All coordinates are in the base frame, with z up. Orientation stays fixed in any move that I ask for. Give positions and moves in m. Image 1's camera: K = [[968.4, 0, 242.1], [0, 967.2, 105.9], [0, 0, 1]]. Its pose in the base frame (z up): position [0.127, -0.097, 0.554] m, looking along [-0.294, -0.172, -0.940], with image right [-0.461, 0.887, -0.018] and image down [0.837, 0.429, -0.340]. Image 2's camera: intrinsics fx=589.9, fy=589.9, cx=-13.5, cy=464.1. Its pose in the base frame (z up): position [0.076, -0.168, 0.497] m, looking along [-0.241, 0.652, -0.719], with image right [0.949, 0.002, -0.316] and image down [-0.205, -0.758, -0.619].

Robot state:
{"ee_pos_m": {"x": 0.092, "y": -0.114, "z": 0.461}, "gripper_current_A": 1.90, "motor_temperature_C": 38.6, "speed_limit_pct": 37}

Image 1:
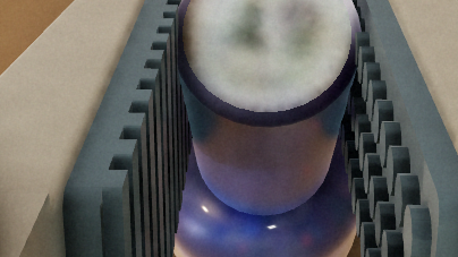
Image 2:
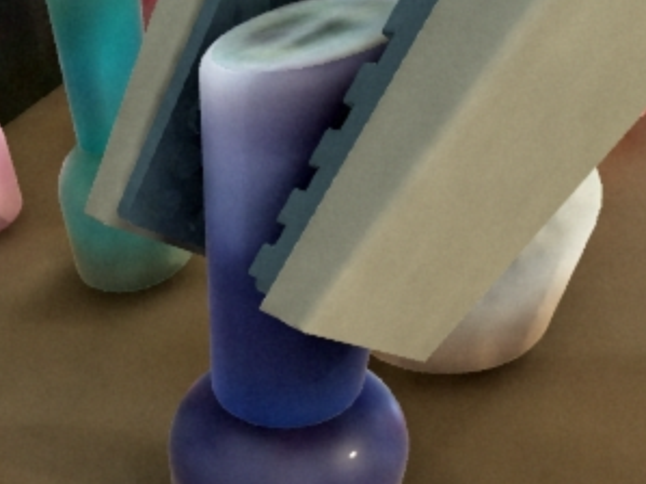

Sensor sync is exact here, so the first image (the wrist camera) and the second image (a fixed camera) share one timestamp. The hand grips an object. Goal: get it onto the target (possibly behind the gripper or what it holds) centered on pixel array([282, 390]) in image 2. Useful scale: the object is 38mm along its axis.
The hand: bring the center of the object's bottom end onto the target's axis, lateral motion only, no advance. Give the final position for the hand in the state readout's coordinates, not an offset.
{"x": 0.092, "y": -0.115, "z": 0.461}

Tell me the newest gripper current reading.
1.90 A
